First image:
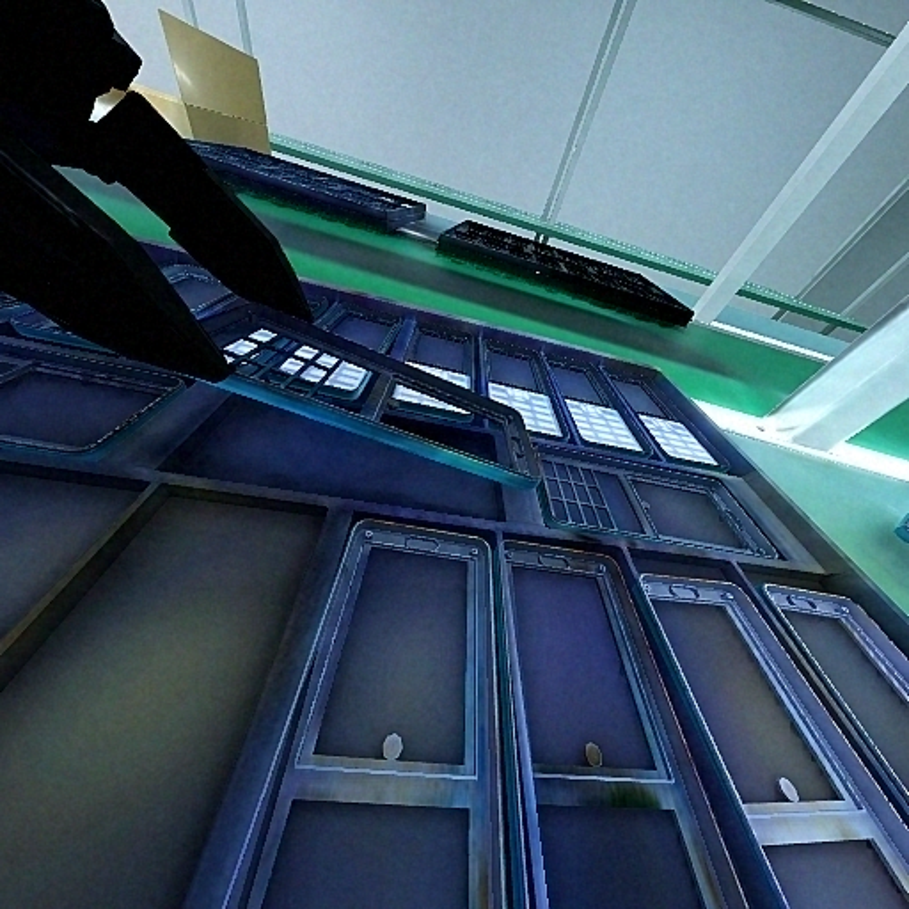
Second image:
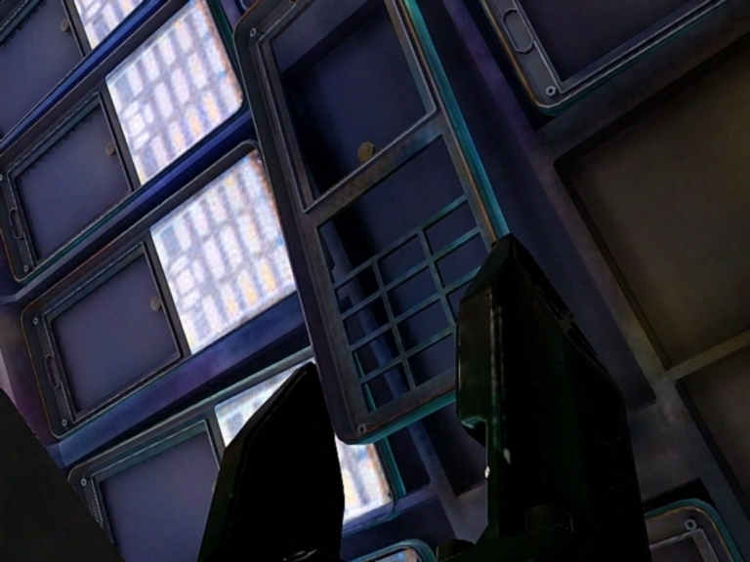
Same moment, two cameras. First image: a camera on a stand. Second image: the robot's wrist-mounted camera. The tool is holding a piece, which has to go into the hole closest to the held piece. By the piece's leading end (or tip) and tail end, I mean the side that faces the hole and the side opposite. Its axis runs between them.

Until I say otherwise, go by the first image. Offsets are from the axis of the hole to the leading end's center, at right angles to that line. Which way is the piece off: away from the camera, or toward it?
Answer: toward
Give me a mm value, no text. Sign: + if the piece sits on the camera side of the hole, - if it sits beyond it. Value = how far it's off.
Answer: 4
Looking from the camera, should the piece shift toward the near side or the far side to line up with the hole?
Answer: Far side
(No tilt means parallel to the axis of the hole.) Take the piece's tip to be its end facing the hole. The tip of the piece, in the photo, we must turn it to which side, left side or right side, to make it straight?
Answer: right
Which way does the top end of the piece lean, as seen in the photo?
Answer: Right
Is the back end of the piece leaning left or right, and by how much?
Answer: Right, 12°
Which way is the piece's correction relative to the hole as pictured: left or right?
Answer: Left
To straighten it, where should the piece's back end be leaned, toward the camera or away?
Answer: It should be leaned toward the camera.
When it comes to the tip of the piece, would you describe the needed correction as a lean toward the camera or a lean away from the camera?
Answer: Away
